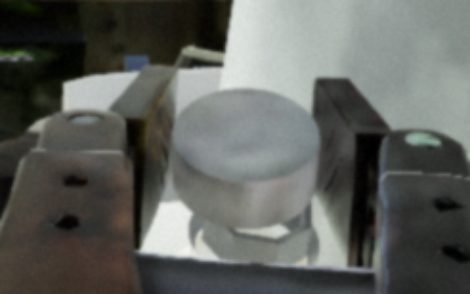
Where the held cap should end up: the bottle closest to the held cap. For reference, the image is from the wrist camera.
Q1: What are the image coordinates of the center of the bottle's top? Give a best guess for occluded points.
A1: (259, 203)

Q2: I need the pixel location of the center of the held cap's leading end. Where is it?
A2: (244, 175)

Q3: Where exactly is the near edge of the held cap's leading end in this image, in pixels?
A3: (234, 229)

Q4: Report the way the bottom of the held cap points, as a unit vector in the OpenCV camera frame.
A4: [-0.01, 0.90, 0.44]

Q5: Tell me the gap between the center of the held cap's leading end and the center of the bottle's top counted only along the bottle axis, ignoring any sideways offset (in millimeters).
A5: 7.9

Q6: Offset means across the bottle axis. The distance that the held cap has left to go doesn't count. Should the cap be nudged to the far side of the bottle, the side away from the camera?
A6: Yes

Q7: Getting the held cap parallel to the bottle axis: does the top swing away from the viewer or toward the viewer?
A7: away

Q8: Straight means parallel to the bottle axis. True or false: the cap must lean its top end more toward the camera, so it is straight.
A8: False

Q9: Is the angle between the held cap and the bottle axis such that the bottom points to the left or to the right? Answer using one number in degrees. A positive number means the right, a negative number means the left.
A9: +6

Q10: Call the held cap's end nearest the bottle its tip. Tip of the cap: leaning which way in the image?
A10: Right
